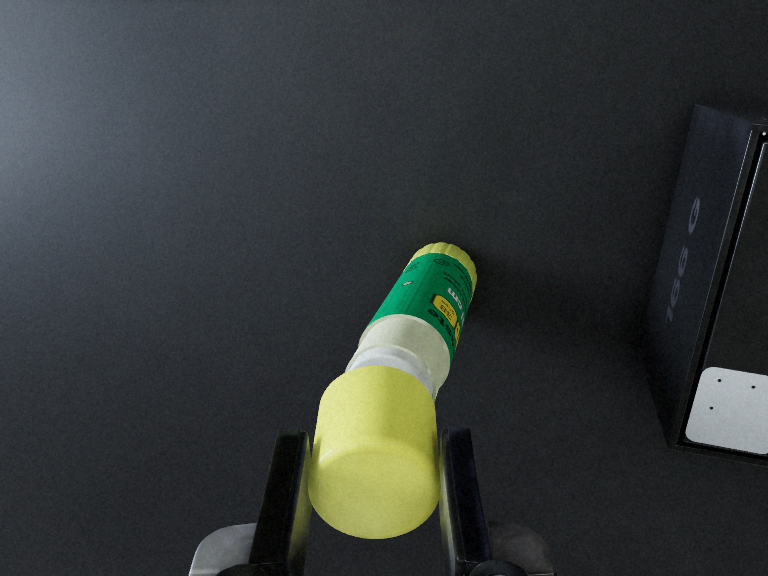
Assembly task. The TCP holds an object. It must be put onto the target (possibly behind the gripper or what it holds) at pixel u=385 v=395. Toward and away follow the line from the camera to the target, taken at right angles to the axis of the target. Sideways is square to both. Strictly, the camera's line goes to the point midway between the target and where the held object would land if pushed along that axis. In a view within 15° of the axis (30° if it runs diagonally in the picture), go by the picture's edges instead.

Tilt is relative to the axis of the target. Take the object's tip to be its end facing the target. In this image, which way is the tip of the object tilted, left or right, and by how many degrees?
Left, 14.0 degrees

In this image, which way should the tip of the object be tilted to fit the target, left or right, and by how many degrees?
Right, 14.0 degrees

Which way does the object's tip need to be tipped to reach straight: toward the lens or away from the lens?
Away from the lens, by 3.0°.
